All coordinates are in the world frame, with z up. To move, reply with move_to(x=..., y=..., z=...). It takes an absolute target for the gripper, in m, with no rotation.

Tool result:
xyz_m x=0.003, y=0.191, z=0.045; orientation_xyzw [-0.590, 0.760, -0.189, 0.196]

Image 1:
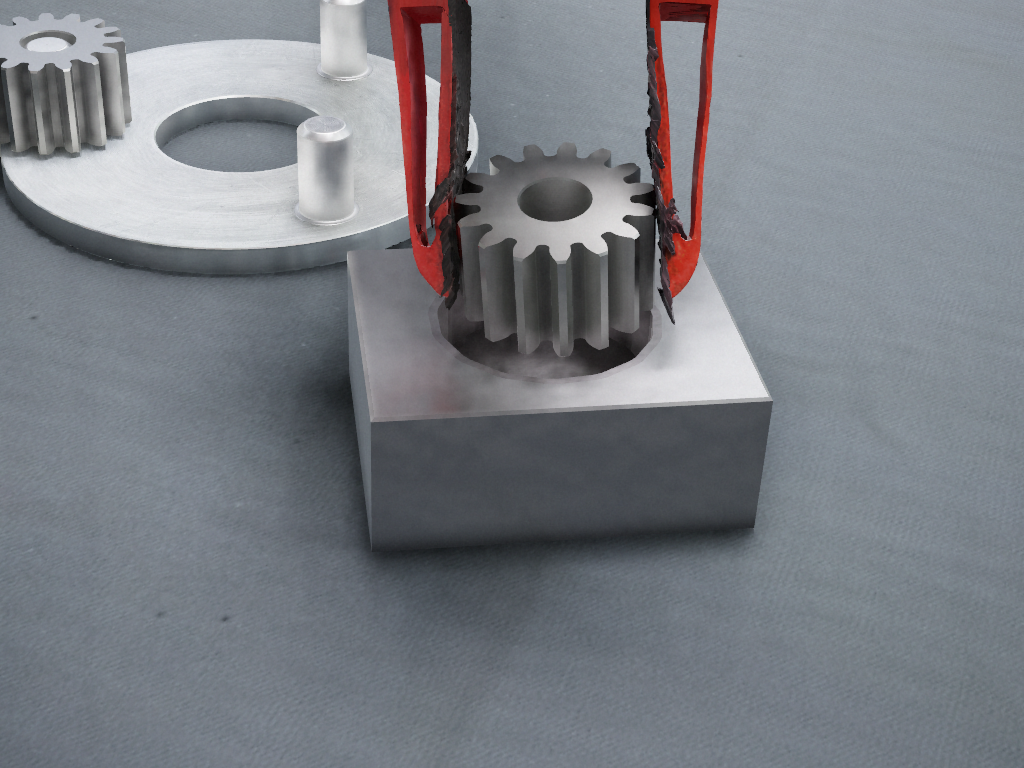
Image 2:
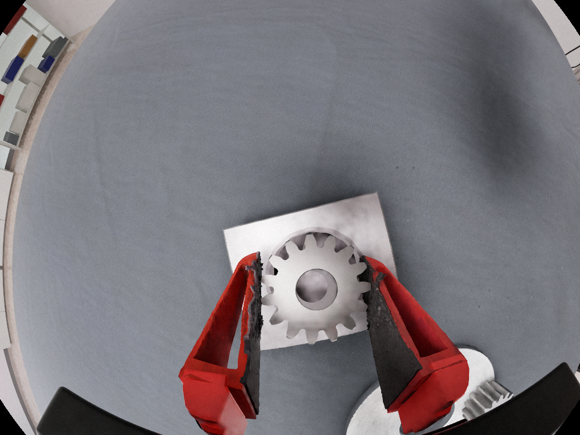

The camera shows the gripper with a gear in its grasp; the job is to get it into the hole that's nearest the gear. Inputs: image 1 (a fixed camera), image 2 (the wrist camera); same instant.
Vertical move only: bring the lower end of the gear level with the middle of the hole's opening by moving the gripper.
move_to(x=0.003, y=0.191, z=0.041)

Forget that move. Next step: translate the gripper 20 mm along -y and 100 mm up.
move_to(x=0.003, y=0.171, z=0.145)

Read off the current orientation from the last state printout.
[-0.590, 0.760, -0.189, 0.196]
